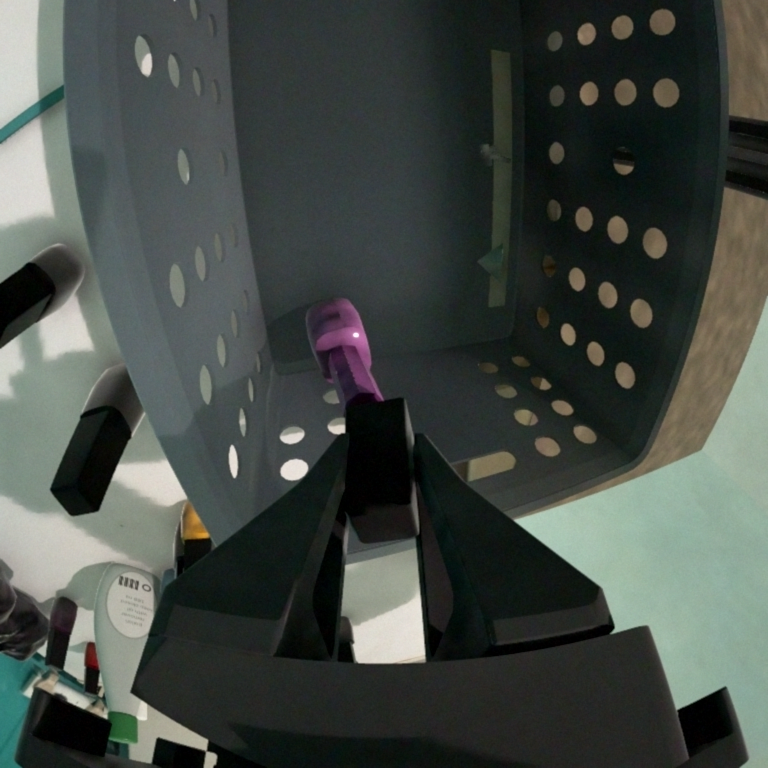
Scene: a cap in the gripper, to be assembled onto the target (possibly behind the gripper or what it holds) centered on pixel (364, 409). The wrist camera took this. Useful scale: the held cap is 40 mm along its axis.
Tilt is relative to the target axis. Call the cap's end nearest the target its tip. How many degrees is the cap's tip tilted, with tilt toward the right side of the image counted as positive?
14°
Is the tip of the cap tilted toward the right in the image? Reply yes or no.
yes
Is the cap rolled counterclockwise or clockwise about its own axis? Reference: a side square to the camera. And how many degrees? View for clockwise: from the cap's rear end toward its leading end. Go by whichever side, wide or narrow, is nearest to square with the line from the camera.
11 deg counterclockwise
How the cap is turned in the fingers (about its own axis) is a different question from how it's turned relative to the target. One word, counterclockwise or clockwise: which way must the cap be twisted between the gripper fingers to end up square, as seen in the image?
clockwise
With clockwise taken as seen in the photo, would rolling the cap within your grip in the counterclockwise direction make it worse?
Yes
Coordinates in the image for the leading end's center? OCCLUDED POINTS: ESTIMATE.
x=380, y=425
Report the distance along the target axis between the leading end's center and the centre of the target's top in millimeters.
10 mm
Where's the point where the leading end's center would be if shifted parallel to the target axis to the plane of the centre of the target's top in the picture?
x=373, y=407
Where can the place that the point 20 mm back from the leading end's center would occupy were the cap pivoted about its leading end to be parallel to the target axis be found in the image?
x=397, y=466
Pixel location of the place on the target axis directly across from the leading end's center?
x=371, y=427
